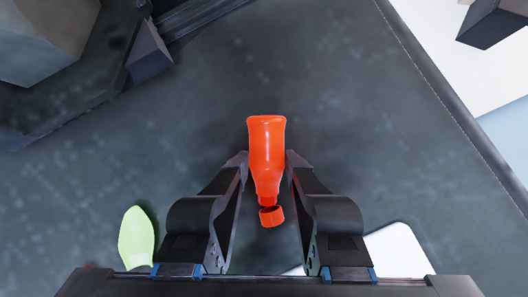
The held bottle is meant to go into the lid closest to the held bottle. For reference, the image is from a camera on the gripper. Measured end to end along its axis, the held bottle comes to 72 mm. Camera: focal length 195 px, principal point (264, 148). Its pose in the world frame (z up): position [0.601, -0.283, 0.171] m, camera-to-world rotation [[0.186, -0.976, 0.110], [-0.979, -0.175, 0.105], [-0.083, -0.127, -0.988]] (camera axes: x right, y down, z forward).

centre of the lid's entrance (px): (269, 209)
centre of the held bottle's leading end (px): (267, 202)
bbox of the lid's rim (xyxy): [260, 205, 279, 213]
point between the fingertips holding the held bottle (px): (266, 155)
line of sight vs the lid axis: 74.1°
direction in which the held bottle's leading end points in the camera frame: [0.02, 0.97, 0.22]
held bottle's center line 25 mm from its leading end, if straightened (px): (260, 173)
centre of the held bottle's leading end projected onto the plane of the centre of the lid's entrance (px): (269, 211)

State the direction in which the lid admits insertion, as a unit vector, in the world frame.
[-0.90, -0.42, -0.12]

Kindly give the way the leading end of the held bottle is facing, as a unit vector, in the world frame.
[-0.92, -0.16, -0.35]

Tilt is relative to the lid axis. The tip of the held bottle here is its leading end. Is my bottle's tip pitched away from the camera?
Yes.

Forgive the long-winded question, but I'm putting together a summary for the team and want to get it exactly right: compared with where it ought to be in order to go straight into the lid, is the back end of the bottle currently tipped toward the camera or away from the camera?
Toward

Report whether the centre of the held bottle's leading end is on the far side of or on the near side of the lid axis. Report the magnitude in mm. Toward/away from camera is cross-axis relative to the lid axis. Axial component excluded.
Can't tell exactly from this view: probably between 8.0 mm to the near side and 5.0 mm to the far side. I'd look again from closer, or from another side.
